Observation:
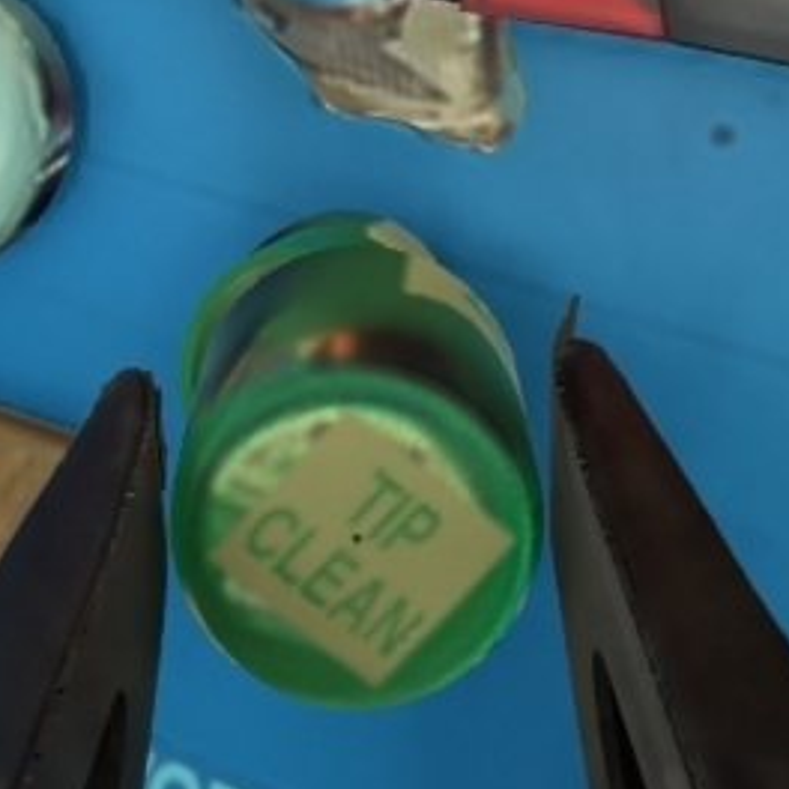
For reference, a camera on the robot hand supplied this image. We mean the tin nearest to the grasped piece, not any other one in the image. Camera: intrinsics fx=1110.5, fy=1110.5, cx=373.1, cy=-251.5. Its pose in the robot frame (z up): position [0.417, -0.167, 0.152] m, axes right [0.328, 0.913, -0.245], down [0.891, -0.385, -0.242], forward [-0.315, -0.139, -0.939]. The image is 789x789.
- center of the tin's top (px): (294, 380)
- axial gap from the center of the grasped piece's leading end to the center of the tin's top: 14.3 mm
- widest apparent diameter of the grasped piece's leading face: 323 px
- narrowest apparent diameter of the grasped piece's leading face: 318 px

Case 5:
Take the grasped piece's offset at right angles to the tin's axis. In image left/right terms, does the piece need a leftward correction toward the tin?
Yes

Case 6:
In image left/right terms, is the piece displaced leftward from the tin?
No

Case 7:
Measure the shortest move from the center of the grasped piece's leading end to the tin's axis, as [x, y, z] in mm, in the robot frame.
[-1.4, -11.1, 0.0]

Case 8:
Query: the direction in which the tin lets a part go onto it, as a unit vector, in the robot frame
[0.00, 0.00, -1.00]

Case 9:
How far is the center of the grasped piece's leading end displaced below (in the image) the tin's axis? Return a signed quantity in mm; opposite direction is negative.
-2.4
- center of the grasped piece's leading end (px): (358, 405)

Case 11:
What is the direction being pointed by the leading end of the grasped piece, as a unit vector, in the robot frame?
[-0.33, -0.14, -0.93]

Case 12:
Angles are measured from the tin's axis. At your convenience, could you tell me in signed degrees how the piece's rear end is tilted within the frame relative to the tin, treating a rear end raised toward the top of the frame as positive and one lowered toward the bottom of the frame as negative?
-15°

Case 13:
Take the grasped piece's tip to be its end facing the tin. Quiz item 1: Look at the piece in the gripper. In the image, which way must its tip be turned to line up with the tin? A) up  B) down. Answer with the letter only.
B
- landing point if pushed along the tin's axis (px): (393, 362)

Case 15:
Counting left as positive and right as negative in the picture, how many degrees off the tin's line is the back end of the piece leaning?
-14°
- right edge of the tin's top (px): (416, 390)
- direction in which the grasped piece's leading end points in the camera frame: [-0.01, -0.01, 1.00]
